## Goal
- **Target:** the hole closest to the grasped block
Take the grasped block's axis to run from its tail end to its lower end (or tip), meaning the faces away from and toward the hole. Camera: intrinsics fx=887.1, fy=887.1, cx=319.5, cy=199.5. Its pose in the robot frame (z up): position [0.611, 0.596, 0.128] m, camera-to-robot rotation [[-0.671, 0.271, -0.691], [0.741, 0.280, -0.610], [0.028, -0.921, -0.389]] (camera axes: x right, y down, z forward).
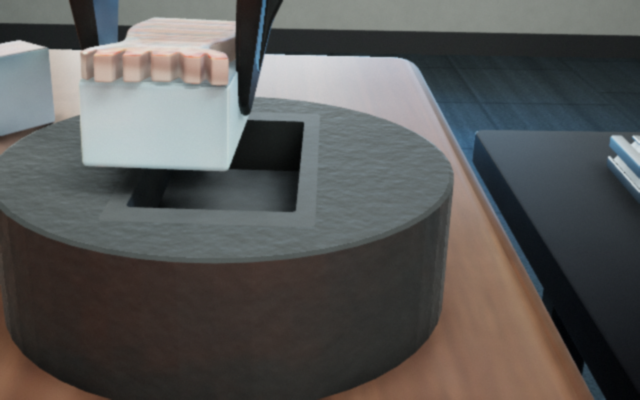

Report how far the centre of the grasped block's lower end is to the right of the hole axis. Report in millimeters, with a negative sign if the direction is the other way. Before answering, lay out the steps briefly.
Lower end at (176, 136), hole at (226, 158)
Gap along the axis ≈ 5.6 mm
Pushed straight in, it lands at (177, 155)
Its miss has a component of 49.1 px left
Scale that way ≈ 3.53 px/mm
Offset = 49.1 / 3.53 = 13.9 mm
=> -13.9
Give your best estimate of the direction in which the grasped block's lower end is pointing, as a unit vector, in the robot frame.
[0.06, 0.05, -1.00]
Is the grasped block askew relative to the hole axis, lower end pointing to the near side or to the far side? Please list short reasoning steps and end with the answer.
If it were straight, the grasped block would be seen about 71° from end-on
It's seen about 76° from end-on
Its tail end leans 76 - 71 = 5° to the far side, so its lower end points to the near side
=> near side
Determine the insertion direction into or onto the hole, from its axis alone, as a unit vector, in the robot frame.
[0.00, 0.00, -1.00]
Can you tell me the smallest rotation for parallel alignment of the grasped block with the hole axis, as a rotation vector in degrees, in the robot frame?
[-3, 4, 0]
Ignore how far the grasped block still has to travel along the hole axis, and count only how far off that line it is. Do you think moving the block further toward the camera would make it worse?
No
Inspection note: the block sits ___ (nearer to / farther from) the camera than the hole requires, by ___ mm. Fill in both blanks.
Farther from, 3.5 mm
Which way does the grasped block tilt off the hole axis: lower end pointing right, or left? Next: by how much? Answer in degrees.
1° left
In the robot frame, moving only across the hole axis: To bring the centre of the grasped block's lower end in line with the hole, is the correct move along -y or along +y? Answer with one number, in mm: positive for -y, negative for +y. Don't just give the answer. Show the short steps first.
Move right ≈ 13.9 mm, along [-0.76, 0.65, 0.00]
Move to the far side ≈ -3.5 mm, along [-0.65, -0.76, 0.00]
y: 13.9 × 0.65 + -3.5 × -0.76 = 11.7 mm
=> -11.7
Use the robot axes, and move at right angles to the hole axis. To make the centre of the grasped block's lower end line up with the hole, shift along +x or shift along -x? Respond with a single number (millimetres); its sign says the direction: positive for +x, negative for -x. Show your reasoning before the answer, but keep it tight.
Move right ≈ 13.9 mm, along [-0.76, 0.65, 0.00]
Move to the far side ≈ -3.5 mm, along [-0.65, -0.76, 0.00]
x: 13.9 × -0.76 + -3.5 × -0.65 = -8.3 mm
=> -8.3
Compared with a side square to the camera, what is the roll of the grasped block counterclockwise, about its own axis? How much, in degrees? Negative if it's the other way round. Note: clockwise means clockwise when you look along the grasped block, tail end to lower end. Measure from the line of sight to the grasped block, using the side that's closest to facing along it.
-9
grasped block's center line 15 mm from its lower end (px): (176, 84)
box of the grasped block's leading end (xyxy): [81, 108, 251, 173]
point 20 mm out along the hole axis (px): (225, 90)
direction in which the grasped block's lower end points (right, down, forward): [-0.04, 0.95, 0.31]
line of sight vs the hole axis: 70°
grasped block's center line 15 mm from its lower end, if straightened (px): (175, 85)
